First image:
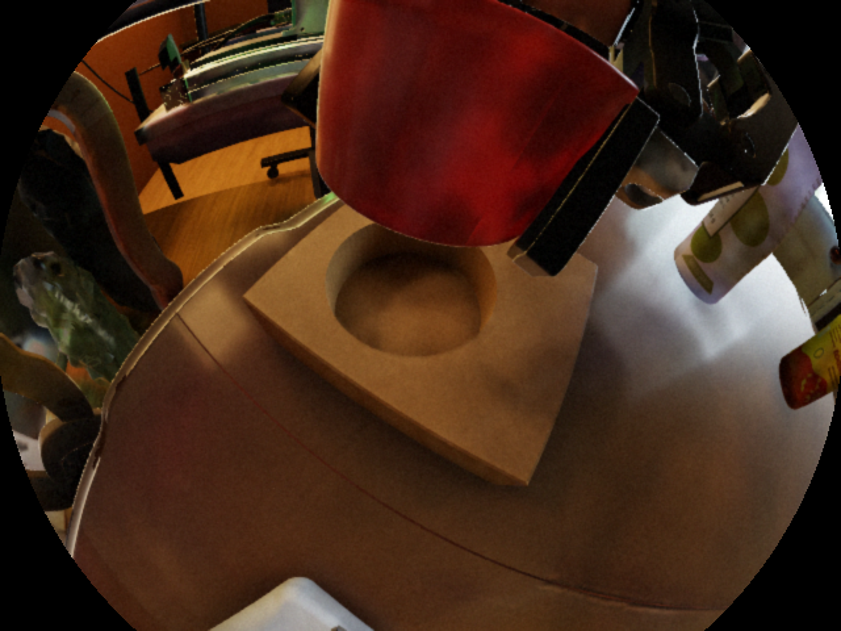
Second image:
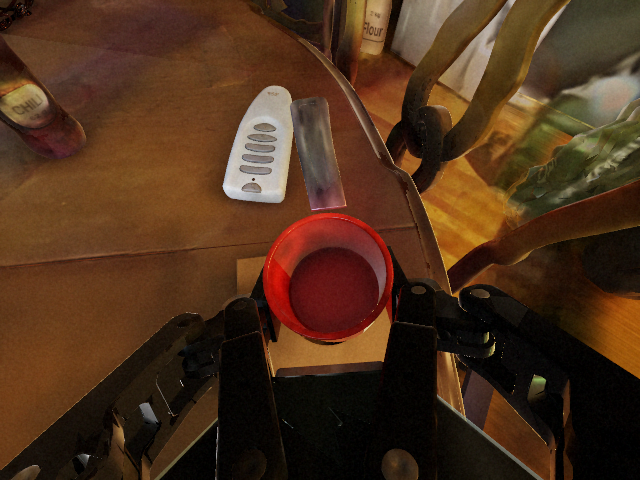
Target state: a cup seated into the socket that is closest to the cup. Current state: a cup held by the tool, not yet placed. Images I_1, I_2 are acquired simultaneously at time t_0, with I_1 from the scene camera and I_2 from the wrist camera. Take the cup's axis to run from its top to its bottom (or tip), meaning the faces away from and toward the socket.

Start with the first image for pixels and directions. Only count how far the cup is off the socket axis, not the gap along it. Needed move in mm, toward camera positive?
3.4 mm
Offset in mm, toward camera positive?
-3.4 mm
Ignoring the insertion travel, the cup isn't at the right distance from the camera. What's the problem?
It's too far from the camera.
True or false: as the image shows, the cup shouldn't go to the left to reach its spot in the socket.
False
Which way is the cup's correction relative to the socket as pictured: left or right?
Left
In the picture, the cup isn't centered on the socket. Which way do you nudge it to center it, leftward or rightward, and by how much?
Leftward, 1.3 mm
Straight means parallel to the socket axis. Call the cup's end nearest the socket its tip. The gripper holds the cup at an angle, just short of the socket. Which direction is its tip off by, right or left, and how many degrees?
Left, 10 degrees
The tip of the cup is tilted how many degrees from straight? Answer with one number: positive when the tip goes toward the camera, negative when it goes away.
-2°
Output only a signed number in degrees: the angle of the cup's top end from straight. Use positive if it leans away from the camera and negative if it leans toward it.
-2
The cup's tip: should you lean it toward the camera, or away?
toward
